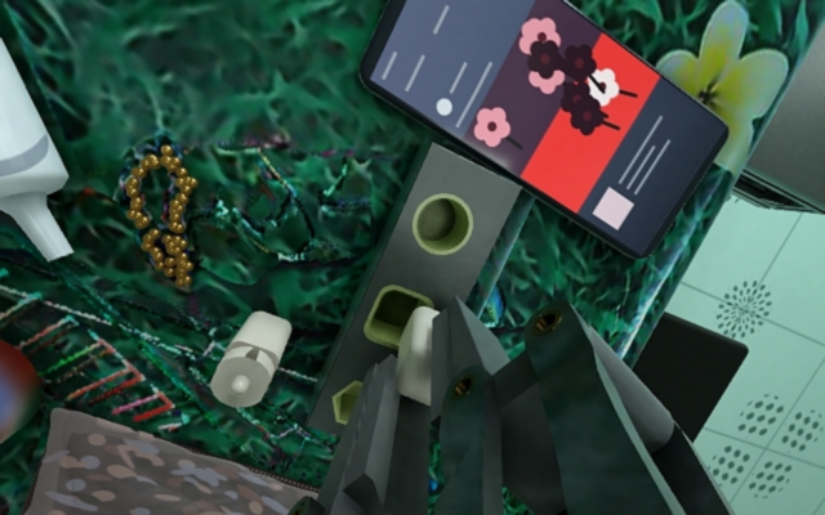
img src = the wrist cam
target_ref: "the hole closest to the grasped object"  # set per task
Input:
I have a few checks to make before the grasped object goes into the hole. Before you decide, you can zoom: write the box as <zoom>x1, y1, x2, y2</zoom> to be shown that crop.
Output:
<zoom>340, 210, 530, 400</zoom>
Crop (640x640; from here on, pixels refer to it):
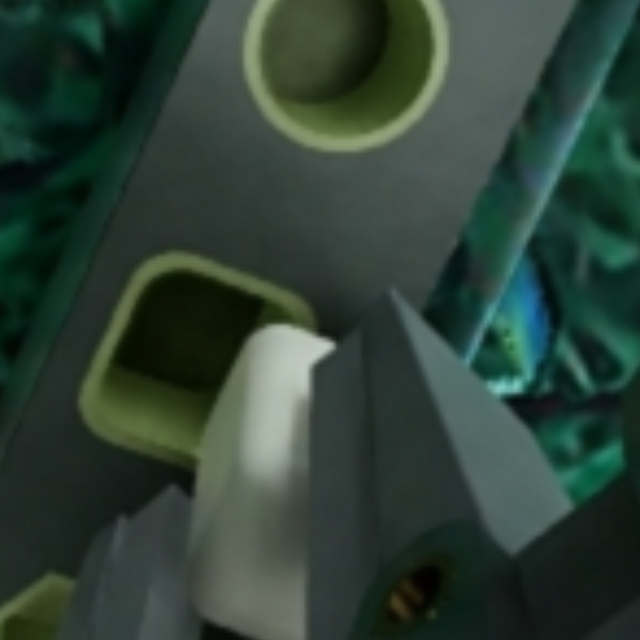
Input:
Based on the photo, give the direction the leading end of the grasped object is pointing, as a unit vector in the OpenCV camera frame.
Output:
[0.01, -0.25, 0.97]
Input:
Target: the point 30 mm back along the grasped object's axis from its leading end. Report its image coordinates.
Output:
(305, 547)
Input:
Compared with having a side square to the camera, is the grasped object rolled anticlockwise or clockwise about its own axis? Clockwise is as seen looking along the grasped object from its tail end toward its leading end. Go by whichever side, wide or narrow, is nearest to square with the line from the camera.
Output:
Clockwise
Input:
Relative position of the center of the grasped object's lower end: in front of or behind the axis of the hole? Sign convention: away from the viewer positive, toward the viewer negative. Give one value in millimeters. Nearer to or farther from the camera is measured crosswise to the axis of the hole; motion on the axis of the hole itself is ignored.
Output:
9.4
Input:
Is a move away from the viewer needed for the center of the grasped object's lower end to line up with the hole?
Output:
No
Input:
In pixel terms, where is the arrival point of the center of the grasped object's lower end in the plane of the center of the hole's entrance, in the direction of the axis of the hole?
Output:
(292, 405)
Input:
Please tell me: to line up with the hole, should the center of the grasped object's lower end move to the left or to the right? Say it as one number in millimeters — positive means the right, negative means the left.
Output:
-9.5
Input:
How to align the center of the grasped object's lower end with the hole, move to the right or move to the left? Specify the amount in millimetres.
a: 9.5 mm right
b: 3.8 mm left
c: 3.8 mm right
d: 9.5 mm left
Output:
d
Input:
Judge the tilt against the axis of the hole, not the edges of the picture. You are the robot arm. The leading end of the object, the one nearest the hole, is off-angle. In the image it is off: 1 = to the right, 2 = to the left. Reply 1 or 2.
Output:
1
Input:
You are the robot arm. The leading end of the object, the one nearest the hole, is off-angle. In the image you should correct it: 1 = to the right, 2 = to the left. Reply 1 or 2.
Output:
2
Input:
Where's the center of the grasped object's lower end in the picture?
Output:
(297, 416)
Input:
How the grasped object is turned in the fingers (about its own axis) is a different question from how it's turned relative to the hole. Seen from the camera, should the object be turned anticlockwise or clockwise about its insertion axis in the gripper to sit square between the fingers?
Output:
Clockwise
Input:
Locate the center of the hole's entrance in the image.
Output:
(199, 366)
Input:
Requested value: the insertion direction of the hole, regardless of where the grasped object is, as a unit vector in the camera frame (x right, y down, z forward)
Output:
[-0.14, -0.23, 0.96]
